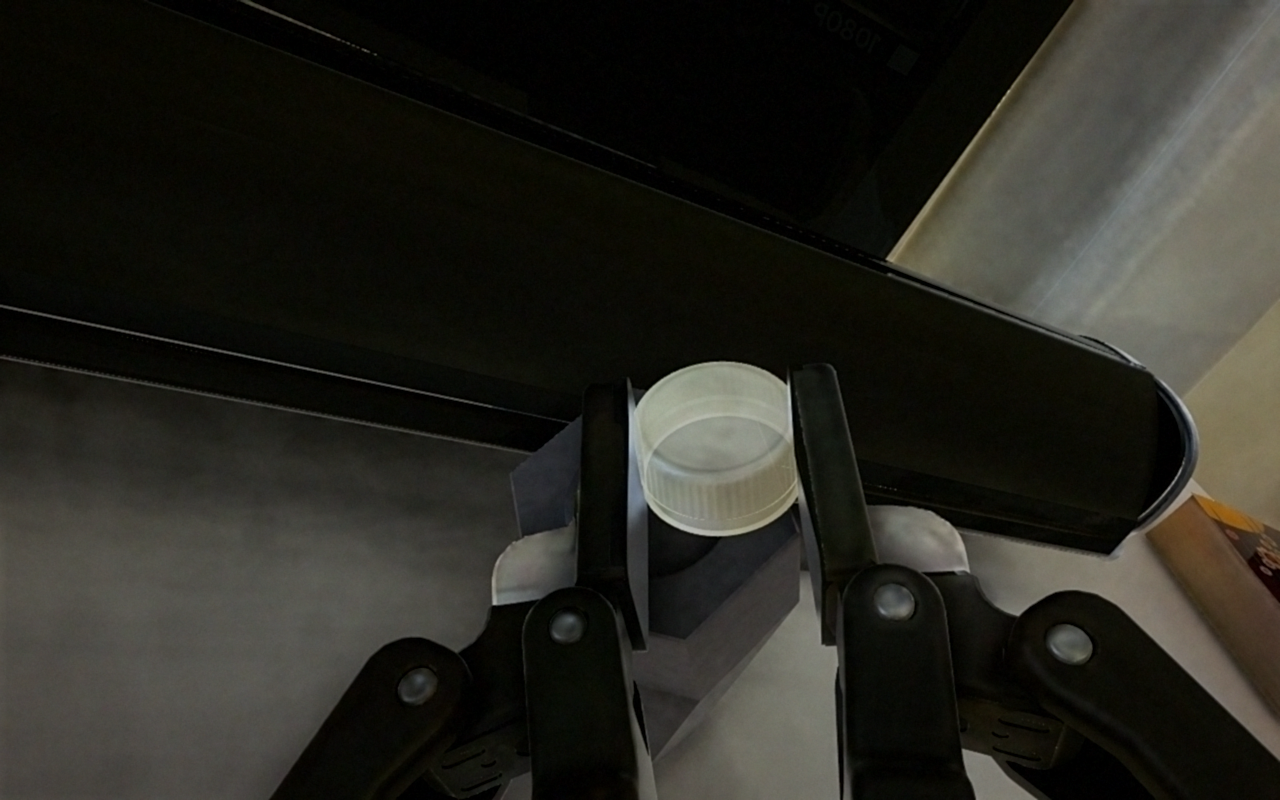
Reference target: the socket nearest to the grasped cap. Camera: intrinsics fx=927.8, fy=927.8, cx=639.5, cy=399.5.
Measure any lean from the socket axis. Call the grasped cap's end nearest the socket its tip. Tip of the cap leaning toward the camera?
Yes
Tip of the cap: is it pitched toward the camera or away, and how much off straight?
Toward, 10°
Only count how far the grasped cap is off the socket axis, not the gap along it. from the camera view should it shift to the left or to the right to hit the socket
to the left
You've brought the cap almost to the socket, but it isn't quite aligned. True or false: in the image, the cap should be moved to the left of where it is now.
True
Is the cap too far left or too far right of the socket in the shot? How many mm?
Right, 12.9 mm
